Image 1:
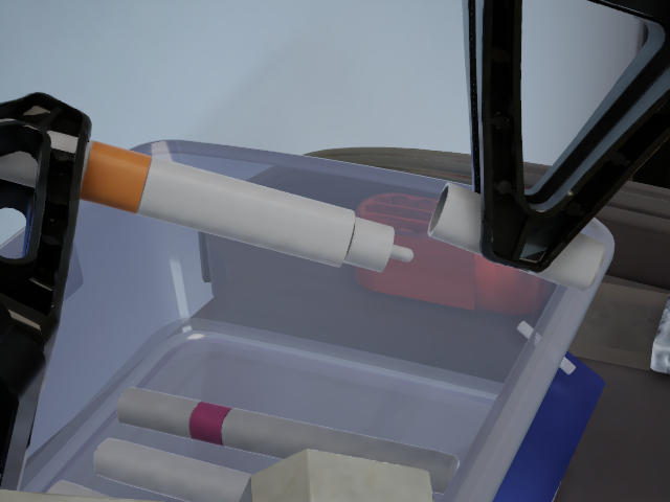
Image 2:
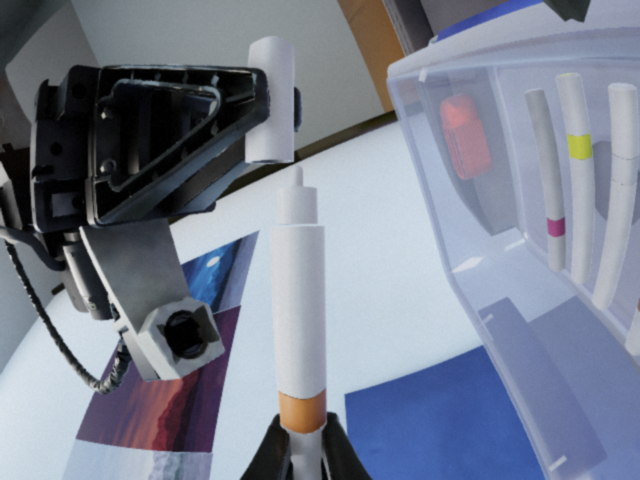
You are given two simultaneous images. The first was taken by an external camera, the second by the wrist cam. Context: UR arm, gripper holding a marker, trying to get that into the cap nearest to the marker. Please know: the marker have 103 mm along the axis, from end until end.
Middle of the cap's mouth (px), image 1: (438, 209)
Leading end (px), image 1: (413, 256)
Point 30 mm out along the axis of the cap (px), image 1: (311, 161)
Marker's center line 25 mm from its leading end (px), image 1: (304, 227)
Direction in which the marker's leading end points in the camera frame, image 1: [0.95, 0.25, 0.18]
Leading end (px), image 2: (297, 165)
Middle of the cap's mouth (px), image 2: (269, 161)
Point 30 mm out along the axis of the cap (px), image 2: (272, 264)
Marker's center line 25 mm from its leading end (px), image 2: (298, 263)
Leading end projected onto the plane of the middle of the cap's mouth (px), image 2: (297, 158)
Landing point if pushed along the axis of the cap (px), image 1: (420, 259)

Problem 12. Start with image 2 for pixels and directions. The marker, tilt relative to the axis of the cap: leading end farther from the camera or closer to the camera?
Farther

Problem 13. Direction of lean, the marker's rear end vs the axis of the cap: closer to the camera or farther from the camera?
Closer

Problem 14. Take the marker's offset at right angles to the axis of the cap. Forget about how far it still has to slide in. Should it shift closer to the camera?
No

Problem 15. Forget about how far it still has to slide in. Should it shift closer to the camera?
No

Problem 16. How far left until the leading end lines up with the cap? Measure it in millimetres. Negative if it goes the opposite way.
7.4

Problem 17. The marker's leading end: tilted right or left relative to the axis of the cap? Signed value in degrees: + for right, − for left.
0

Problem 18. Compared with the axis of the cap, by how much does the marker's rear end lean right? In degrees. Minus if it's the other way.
0
